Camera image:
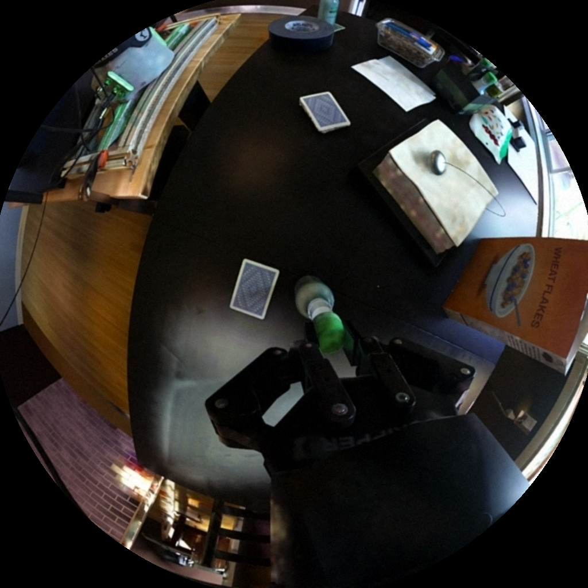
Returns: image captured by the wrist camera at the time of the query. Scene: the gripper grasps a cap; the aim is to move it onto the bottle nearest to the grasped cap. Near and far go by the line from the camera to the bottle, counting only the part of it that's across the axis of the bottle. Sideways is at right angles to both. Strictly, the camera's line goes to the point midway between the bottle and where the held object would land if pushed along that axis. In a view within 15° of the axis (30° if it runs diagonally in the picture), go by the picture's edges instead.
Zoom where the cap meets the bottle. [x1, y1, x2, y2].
[290, 270, 390, 370]
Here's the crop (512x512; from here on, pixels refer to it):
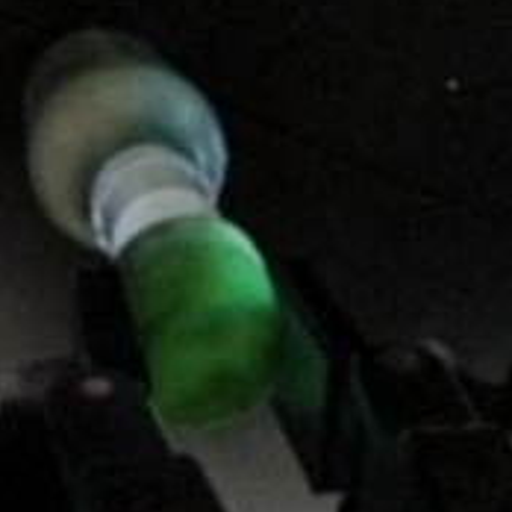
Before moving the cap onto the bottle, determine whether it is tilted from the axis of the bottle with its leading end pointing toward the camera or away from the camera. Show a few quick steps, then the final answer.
Leading end at [183, 278]
20 mm back along its center line: [206, 358]
If it were straight, that would be at [204, 323]
The difference has a component of 34.8 px away from the camera
At about 6.21 px/mm, that's 34.8 / 6.21 = 5.6 mm
Its back end leans asin(5.6 / 20) = 16° that way, so its leading end points toward the camera
Final answer: toward
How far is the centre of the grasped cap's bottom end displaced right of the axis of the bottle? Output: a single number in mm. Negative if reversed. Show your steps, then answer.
Leading end at [183, 278], bottle at [169, 244]
Gap along the axis ≈ 18.7 mm
Pushed straight on, it lands at [167, 245]
Its miss has a component of 2.3 px left
Scale that way ≈ 5.61 px/mm
Offset = 2.3 / 5.61 = 0.4 mm
Final answer: -0.4
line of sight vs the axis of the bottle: 19°
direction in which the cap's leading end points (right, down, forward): [-0.05, -0.46, 0.89]
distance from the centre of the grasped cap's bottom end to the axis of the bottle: 0.4 mm
